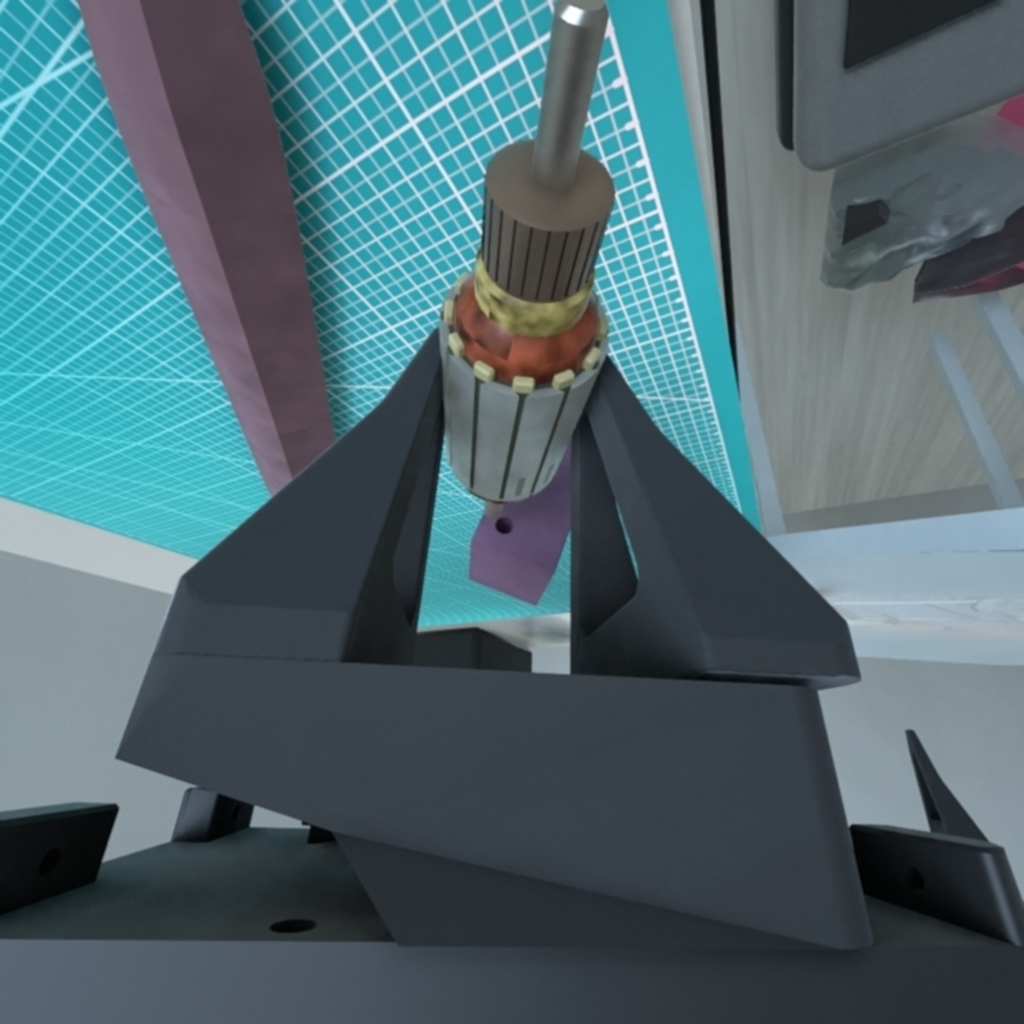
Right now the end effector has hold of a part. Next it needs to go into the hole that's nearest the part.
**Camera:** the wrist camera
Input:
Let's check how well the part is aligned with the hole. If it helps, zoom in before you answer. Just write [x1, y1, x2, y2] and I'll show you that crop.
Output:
[430, 460, 530, 560]
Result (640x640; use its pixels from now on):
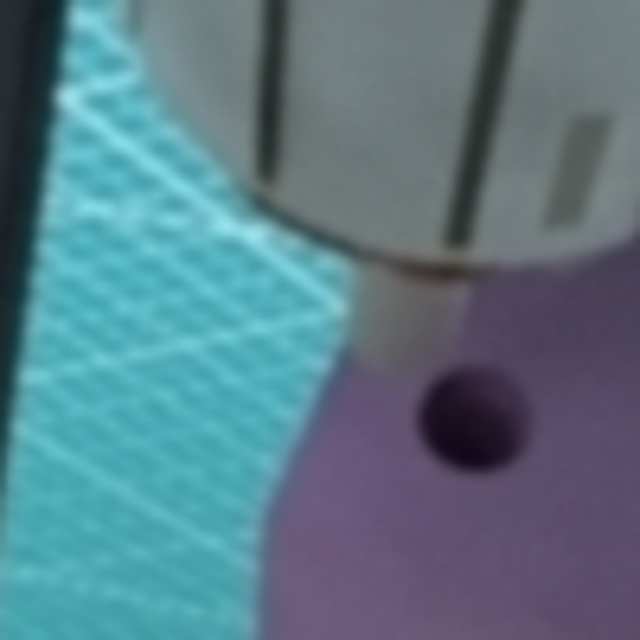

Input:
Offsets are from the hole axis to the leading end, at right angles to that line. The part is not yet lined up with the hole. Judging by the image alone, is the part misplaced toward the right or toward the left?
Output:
Toward the left

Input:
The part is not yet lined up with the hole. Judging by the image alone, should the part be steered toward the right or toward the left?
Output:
Toward the right

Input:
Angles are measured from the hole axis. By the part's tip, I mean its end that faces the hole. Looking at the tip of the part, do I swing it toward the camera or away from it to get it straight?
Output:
Toward

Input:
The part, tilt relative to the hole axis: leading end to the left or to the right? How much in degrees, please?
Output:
1 deg left

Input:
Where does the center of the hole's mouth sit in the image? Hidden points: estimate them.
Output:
(475, 419)

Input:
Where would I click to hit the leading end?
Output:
(399, 329)

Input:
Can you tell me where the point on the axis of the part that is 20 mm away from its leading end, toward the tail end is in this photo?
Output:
(424, 191)

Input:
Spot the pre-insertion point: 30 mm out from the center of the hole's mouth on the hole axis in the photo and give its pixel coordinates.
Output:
(521, 192)

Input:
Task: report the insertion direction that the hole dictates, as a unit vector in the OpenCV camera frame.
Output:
[-0.09, 0.42, 0.90]

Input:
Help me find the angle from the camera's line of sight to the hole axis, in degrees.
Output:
24

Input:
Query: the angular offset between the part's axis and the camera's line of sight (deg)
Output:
21

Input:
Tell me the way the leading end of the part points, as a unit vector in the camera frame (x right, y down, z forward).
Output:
[-0.10, 0.35, 0.93]

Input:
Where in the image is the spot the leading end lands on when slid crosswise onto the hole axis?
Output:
(492, 338)

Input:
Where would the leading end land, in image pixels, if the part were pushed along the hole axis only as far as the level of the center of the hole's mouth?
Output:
(388, 411)

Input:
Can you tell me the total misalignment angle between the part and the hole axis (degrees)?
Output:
4
